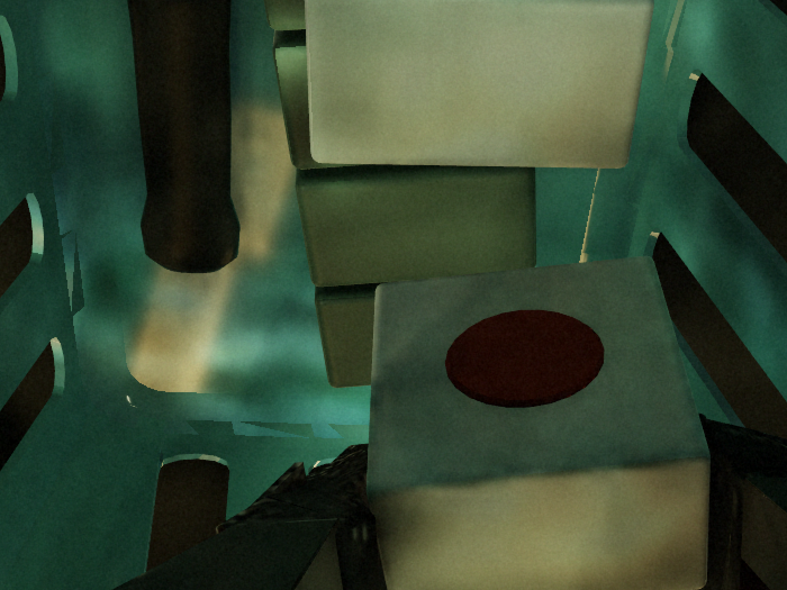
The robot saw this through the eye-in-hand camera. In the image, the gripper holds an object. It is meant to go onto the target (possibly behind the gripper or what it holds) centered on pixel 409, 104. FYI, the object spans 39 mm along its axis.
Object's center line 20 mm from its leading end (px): (531, 429)
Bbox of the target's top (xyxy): [269, 29, 536, 174]
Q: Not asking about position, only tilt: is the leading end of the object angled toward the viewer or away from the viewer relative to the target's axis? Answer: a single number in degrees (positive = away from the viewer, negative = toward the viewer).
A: 4
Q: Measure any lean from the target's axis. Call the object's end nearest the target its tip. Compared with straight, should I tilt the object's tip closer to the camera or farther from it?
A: Closer to the camera.
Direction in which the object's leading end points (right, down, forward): [-0.06, -0.63, 0.78]
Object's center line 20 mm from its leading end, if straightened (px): (536, 437)
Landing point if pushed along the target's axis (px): (498, 196)
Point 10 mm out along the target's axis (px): (411, 140)
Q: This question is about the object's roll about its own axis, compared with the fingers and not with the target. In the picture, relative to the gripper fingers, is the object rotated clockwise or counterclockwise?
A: It's rotated counterclockwise.
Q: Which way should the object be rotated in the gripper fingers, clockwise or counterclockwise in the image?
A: Clockwise
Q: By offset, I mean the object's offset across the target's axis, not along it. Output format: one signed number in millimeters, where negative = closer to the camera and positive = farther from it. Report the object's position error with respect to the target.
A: 17
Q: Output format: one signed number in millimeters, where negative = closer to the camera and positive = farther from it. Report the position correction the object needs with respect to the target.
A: -17
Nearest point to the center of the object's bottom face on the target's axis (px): (417, 236)
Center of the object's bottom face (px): (519, 331)
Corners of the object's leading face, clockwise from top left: (374, 280), (653, 251), (654, 379), (396, 406)
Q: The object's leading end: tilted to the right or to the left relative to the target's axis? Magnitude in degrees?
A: Right, 1 deg
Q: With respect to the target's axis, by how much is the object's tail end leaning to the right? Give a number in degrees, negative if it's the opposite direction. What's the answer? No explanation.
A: -1
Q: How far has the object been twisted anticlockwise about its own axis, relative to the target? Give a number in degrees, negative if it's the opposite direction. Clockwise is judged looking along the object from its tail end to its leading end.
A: 3
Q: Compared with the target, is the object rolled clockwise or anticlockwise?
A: Anticlockwise
